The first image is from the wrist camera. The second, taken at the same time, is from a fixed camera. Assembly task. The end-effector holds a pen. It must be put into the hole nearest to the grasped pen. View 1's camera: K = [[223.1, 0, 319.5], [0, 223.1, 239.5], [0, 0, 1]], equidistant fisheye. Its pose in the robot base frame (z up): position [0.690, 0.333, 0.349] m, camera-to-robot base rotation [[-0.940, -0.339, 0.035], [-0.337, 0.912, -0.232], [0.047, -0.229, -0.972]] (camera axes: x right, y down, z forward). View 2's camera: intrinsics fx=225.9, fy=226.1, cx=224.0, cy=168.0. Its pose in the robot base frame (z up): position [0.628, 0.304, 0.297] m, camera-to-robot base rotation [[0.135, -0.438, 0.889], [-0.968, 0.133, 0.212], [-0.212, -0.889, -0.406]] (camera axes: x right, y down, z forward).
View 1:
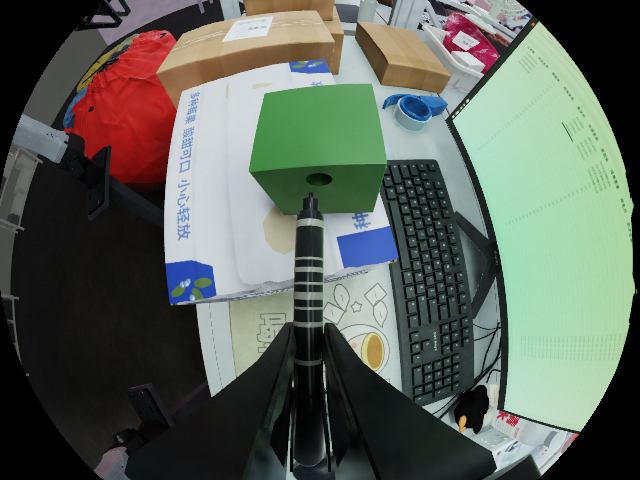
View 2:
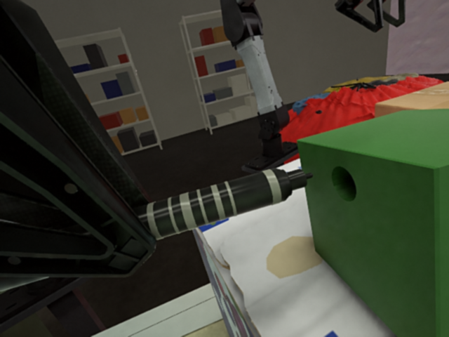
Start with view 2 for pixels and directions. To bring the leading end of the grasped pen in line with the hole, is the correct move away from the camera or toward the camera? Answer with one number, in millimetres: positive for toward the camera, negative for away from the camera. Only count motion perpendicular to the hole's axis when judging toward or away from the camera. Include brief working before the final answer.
View 2: leading end at x=312, y=174, hole at x=343, y=183
View 1: leading end at x=310, y=192, hole at x=319, y=179
Let g be the gap along the axis, d the offset away from view 2's camera, and s the offset downward in view 2
s ≈ -6.3 mm
In view 2 it looks 8.2 mm out along the axis: 0.86 g + 0.51 d + 0.02 s = 8.2
In view 1 it looks -3.7 mm across the axis (right is positive): -0.85 d + 0.53 s = -3.7
Solving: g = 9.4 mm, d = 0.4 mm
Answer: 0.4
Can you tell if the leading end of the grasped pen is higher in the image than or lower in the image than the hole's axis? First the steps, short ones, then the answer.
Leading end at x=312, y=174, hole at x=343, y=183
Gap along the axis ≈ 9.4 mm
Pushed straight in, it lands at x=336, y=167
Its miss has a component of 17.5 px up in the image
Scale that way ≈ 2.78 px/mm
Offset = 17.5 / 2.78 = 6.3 mm
Answer: higher
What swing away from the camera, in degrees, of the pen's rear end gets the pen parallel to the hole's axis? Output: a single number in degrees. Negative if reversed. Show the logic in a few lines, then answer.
If it were straight, the pen would be seen about 65° from end-on
It's seen about 65° from end-on
Its rear end leans 65 - 65 = 0°
Answer: 0
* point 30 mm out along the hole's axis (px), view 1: x=318, y=237
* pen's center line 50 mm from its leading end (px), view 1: x=308, y=303
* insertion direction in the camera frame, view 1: [0.01, -0.97, 0.23]
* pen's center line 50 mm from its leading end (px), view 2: x=179, y=213
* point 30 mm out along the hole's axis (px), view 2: x=265, y=207
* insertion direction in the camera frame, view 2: [0.96, -0.27, 0.09]
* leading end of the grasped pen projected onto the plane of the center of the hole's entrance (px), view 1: x=311, y=174
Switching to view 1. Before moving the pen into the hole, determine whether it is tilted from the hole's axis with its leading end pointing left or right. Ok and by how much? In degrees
0 degrees
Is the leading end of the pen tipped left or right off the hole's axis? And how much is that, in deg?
0 degrees
